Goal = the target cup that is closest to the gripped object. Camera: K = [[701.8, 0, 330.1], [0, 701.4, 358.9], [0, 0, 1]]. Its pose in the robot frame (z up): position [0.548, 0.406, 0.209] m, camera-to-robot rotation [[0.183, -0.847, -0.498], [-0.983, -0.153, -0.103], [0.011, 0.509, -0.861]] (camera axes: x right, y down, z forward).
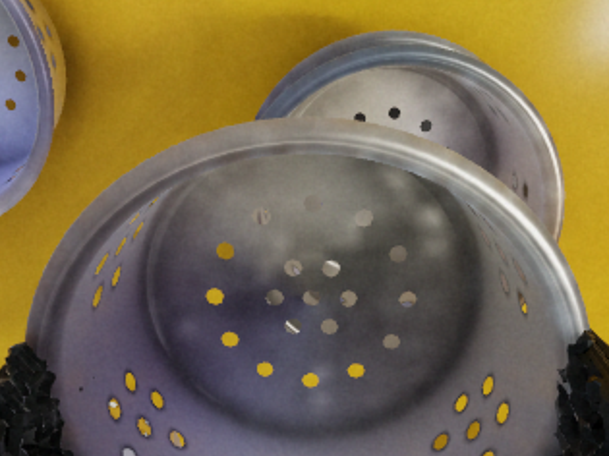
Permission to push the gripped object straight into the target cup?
Not yet. Shift the gripped object 18.2 mm right and 2.8 mm away from the camera. Then guide it straight in.
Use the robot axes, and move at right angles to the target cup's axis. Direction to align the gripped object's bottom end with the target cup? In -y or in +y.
-y
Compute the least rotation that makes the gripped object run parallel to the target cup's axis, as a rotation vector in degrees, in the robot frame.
[0, -1, 0]
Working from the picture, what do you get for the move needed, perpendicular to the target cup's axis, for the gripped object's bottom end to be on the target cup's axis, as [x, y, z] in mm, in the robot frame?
[3.0, -18.1, 0.0]
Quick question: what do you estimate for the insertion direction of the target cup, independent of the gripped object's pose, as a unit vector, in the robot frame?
[0.00, 0.00, -1.00]
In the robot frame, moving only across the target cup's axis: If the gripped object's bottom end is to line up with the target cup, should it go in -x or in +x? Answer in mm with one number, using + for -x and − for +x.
-3.0
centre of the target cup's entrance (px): [396, 227]
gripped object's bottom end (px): [311, 296]
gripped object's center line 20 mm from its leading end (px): [311, 351]
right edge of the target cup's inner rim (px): [551, 207]
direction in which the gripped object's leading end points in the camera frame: [-0.02, -0.50, 0.87]
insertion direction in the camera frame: [-0.01, -0.51, 0.86]
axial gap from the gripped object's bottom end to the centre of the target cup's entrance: 36.4 mm
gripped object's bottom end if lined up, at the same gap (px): [415, 298]
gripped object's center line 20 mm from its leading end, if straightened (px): [310, 353]
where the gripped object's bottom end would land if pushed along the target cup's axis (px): [313, 225]
